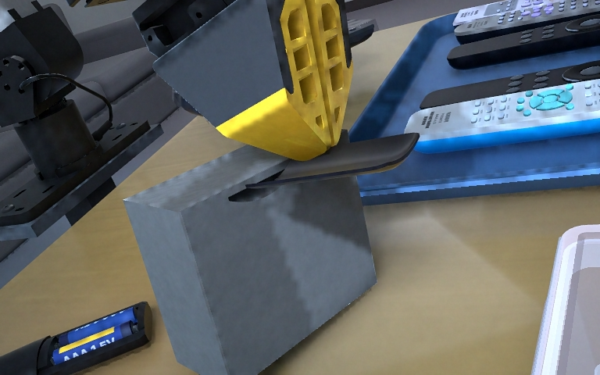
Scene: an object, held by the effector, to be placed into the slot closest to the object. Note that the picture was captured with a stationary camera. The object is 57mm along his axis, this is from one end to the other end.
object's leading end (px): x=273, y=174
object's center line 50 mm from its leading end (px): x=388, y=157
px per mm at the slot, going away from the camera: 1.9
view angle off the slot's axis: 41°
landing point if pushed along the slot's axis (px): x=263, y=173
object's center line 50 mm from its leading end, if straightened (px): x=371, y=186
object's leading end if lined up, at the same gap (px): x=275, y=188
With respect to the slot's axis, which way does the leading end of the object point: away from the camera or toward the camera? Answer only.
toward
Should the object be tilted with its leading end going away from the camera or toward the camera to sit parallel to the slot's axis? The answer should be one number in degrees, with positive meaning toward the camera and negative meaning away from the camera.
-11
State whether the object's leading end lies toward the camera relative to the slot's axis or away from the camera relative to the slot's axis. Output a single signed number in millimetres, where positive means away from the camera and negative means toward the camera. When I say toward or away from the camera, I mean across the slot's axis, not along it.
-2
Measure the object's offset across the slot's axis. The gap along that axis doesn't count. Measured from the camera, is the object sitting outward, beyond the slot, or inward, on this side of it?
Inward
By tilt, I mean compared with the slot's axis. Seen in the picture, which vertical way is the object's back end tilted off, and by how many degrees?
Up, 13°
